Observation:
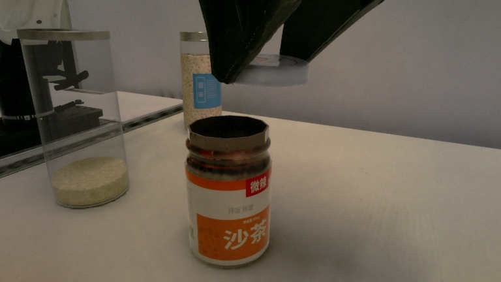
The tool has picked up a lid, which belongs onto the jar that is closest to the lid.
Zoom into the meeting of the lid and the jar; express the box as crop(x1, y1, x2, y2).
crop(130, 0, 400, 270)
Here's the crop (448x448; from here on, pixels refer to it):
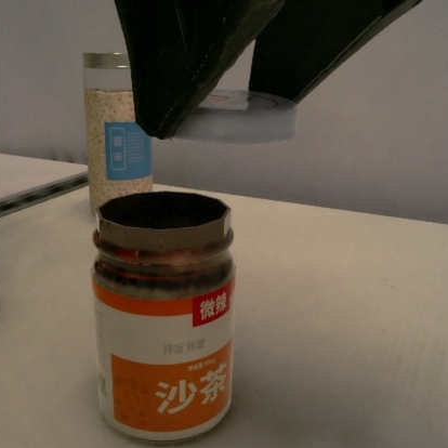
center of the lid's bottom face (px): [218, 126]
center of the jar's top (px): [163, 208]
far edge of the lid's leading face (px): [215, 112]
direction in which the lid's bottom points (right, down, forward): [-0.07, 0.92, 0.38]
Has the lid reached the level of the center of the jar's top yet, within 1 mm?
no
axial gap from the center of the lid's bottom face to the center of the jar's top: 33 mm
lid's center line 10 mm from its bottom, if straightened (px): [218, 100]
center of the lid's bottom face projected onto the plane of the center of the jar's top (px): [216, 205]
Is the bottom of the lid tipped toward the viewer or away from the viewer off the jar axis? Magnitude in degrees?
away, 3°
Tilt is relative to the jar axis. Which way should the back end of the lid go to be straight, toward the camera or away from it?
Away from the camera, by 3°.
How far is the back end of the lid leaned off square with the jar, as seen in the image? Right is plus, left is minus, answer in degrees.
3°
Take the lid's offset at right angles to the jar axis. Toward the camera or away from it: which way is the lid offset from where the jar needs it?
Away
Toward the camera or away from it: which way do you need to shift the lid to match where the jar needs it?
Toward
